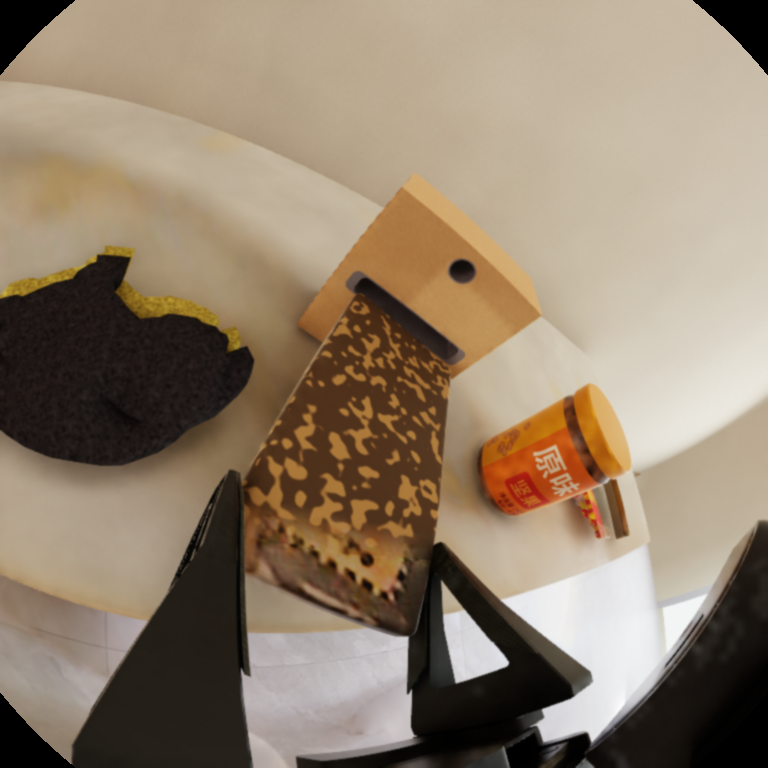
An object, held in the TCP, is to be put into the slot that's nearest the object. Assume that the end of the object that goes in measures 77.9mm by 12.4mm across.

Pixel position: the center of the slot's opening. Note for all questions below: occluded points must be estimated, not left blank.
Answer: (408, 320)
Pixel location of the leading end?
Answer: (403, 336)
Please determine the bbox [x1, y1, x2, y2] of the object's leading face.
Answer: [350, 290, 452, 378]
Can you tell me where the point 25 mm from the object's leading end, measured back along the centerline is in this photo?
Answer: (396, 360)
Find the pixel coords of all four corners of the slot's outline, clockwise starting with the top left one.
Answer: (364, 275), (460, 350), (446, 361), (351, 290)
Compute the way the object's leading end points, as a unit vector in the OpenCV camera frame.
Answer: [0.20, -0.63, 0.75]
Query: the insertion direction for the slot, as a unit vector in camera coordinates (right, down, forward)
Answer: [0.20, -0.70, 0.68]
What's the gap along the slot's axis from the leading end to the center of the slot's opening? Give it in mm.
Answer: 11.9 mm
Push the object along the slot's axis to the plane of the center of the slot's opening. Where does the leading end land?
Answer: (406, 325)
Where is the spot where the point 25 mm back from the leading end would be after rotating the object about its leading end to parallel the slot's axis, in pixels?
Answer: (395, 363)
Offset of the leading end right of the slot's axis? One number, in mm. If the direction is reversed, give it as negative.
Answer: -0.5
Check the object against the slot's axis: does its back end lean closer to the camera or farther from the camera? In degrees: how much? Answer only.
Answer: 6 degrees closer
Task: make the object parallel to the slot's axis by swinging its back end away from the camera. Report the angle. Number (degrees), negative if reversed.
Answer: 6
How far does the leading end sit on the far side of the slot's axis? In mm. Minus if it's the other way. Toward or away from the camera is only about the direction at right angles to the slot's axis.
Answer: 4.2
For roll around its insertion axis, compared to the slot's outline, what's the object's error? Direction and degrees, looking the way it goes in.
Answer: Clockwise 2°
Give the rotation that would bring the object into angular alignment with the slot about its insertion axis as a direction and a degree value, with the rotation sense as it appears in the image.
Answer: anticlockwise 2 deg
